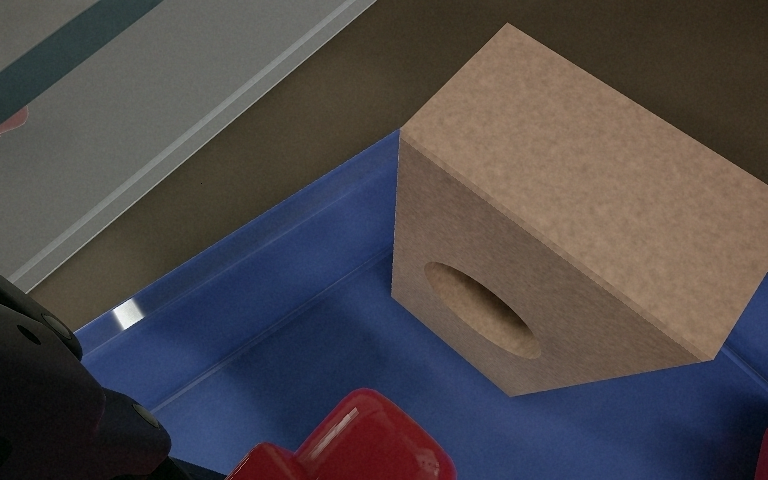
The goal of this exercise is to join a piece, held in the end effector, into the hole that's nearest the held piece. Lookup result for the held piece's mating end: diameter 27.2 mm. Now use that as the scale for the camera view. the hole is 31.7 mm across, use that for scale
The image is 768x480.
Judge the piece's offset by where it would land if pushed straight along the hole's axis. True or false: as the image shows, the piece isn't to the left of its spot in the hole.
True
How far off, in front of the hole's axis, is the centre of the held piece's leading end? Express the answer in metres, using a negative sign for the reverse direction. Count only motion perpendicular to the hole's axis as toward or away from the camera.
0.0066
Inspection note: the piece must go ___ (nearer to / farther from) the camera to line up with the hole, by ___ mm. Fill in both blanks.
Farther from, 6.6 mm
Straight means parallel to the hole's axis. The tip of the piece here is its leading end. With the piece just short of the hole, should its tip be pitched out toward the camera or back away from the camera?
Out toward the camera
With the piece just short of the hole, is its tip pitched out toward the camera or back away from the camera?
Back away from the camera
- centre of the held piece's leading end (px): [413, 423]
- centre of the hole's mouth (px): [478, 310]
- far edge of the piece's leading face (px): [410, 424]
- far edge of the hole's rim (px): [468, 325]
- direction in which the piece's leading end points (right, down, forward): [0.65, -0.70, 0.29]
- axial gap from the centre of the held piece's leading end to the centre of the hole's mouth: 0.0281 m
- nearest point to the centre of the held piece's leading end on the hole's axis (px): [397, 410]
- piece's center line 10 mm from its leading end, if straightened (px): [379, 465]
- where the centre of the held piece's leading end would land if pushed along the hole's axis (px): [498, 315]
